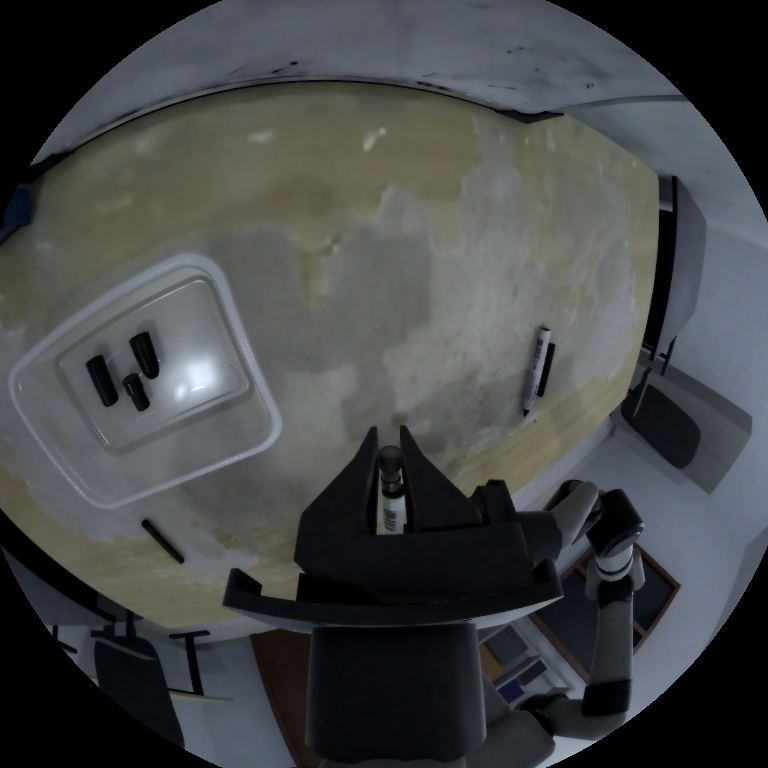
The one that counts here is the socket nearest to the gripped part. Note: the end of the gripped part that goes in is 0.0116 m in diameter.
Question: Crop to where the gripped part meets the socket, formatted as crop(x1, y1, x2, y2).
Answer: crop(350, 440, 450, 540)
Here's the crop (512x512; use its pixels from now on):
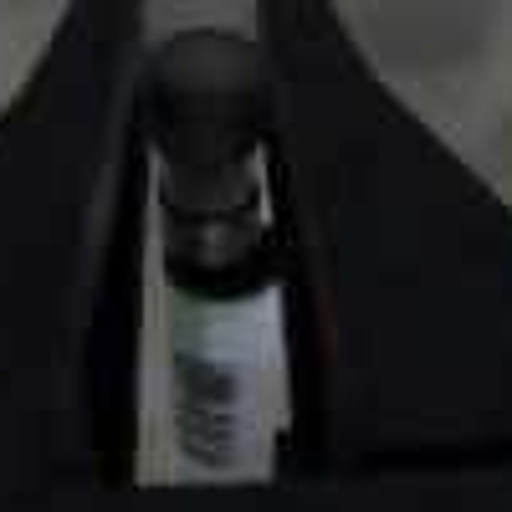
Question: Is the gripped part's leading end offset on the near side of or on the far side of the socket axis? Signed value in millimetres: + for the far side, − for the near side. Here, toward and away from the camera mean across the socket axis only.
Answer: 0
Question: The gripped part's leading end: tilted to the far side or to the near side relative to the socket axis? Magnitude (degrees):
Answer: Near side, 9 degrees
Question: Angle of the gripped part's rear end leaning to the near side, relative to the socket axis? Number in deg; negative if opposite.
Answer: -9
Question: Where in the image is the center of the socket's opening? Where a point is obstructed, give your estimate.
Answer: [223, 254]
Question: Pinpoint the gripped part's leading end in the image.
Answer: [209, 231]
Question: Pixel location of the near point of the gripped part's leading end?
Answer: [209, 265]
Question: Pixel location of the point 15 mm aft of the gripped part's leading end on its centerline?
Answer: [206, 129]
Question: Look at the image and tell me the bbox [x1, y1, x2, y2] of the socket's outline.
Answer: [171, 216, 274, 294]
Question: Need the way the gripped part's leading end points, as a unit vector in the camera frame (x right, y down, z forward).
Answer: [0.03, 0.93, 0.36]
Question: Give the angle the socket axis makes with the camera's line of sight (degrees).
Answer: 39 degrees
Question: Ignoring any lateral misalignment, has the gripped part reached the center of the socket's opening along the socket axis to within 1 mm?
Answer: No
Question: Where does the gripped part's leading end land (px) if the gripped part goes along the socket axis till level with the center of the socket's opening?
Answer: [210, 257]
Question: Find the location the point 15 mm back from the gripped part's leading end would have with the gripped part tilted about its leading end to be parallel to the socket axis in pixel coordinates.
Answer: [209, 143]
